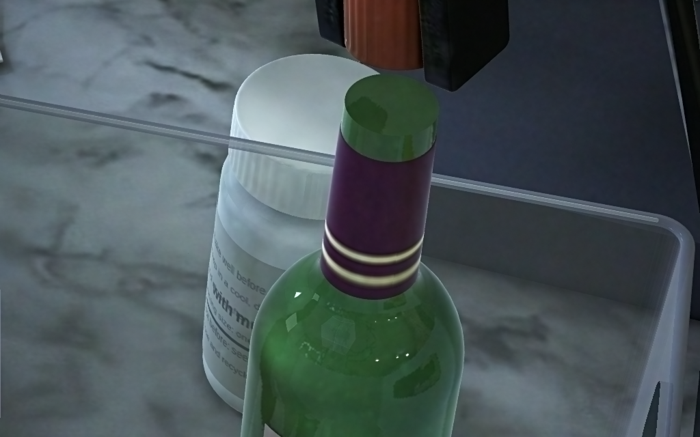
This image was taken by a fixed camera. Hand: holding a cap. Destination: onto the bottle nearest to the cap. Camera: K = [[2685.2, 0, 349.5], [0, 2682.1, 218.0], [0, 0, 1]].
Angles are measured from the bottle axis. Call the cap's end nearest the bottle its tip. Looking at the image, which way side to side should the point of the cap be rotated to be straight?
Left

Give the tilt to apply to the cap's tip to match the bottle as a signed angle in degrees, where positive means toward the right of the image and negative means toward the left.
-7°

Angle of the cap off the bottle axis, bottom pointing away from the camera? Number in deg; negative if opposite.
-6

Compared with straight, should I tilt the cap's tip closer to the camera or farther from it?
Farther from the camera.

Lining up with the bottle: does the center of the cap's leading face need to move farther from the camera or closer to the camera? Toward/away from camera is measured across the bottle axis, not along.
Farther

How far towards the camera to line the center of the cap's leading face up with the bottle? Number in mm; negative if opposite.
-2

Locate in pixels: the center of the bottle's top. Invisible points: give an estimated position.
[392, 104]

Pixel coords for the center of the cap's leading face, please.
[401, 40]

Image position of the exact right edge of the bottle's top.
[439, 111]

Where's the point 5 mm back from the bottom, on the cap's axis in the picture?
[401, 20]

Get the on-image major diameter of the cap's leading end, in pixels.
114 px

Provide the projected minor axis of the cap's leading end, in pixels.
61 px

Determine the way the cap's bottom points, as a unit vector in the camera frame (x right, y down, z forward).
[0.02, 0.81, 0.59]

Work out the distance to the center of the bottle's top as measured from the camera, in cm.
57.9 cm

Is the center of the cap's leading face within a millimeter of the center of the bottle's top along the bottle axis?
No

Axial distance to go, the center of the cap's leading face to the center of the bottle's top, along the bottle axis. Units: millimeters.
19 mm

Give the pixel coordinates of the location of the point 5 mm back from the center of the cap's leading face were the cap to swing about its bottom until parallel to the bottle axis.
[404, 22]

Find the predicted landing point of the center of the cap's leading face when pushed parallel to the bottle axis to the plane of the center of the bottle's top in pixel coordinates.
[391, 110]
